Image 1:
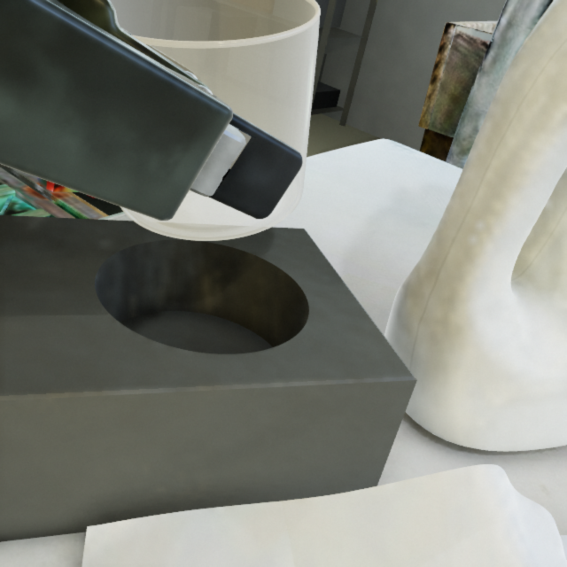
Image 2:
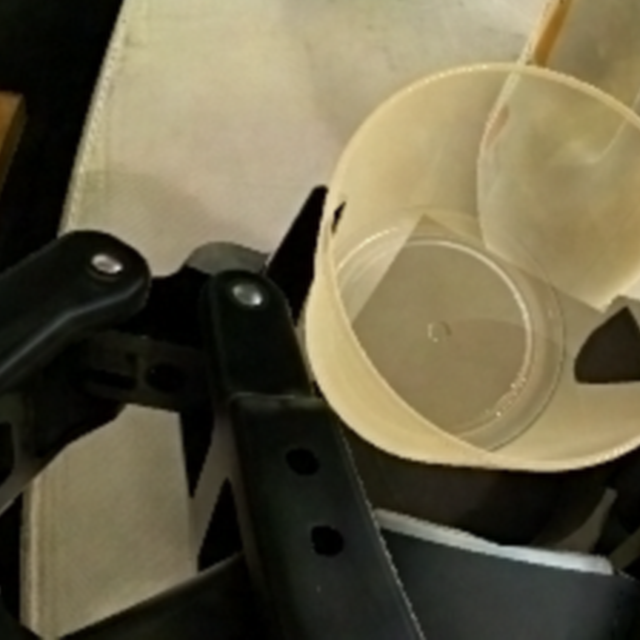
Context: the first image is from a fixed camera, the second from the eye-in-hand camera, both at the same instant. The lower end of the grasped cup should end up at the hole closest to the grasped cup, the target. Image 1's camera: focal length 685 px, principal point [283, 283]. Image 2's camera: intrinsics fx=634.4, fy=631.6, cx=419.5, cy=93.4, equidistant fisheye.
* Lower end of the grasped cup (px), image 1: [210, 195]
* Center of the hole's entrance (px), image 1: [205, 289]
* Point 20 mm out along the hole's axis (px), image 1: [215, 231]
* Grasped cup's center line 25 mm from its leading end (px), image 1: [207, 123]
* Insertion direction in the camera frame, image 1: [-0.20, 0.85, 0.48]
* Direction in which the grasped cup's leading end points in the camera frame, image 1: [-0.03, 0.80, 0.60]
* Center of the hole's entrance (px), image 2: [501, 431]
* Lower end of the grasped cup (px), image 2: [437, 333]
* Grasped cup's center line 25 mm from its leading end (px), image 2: [472, 305]
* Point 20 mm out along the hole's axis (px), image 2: [536, 406]
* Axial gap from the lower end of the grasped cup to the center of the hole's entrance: 19 mm
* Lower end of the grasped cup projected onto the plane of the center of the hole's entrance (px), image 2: [414, 363]
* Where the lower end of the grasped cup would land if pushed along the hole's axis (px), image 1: [202, 247]

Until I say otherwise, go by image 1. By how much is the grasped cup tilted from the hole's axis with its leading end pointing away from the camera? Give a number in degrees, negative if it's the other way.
7.5

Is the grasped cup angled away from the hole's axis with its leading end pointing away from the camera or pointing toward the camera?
Away

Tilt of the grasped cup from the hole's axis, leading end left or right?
Right

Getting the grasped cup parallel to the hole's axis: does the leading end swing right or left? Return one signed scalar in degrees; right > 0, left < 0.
-10.4

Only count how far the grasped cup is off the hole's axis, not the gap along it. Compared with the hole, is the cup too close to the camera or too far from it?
Too far

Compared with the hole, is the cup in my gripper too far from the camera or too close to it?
It's too far from the camera.
